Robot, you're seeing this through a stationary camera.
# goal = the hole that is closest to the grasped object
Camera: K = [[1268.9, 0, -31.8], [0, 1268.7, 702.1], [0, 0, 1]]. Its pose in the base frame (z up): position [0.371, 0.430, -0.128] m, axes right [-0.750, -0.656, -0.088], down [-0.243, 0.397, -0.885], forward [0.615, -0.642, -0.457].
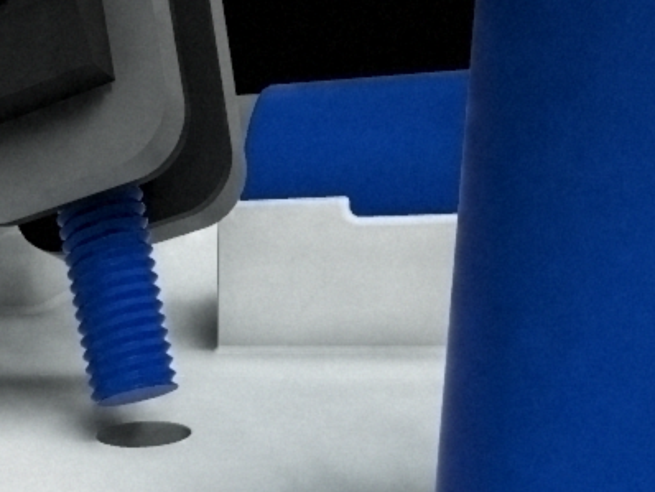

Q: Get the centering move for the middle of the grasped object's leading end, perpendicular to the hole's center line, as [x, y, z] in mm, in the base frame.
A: [0.7, -2.2, 0.0]
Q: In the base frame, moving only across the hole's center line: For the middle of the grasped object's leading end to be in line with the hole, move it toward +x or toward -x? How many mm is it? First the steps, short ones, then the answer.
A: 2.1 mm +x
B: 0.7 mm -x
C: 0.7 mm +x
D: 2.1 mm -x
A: Move to the right ≈ 0.7 mm, along [-0.82, -0.57, 0.00]
Move further from the camera ≈ 2.2 mm, along [0.57, -0.82, 0.00]
x: 0.7 × -0.82 + 2.2 × 0.57 = 0.7 mm
Final answer: C
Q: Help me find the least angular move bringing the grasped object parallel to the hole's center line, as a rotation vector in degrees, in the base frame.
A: [-14, -21, 0]
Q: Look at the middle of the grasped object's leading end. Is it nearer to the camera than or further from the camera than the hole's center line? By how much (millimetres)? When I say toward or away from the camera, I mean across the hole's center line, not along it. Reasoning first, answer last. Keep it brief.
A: Bottom at (135, 396), hole at (143, 432)
Gap along the axis ≈ 4.1 mm
Pushed straight in, it lands at (136, 439)
Its miss has a component of 6.3 px nearer to the camera
Scale that way ≈ 2.93 px/mm
Offset = 6.3 / 2.93 = 2.2 mm
Final answer: 2.2 mm nearer
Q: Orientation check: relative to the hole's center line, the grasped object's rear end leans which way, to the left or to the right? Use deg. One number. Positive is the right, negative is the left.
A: -9
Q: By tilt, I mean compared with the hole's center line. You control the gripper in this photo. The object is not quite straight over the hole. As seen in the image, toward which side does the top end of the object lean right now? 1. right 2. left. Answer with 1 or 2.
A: 2
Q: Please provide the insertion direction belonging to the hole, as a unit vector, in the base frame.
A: [0.00, 0.00, -1.00]
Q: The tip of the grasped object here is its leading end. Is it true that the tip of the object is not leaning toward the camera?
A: No
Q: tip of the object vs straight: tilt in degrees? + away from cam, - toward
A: -23°
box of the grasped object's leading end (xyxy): [91, 384, 178, 408]
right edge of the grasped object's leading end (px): (179, 386)
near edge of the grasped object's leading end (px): (131, 389)
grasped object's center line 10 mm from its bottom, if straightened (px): (131, 285)
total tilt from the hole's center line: 25 degrees
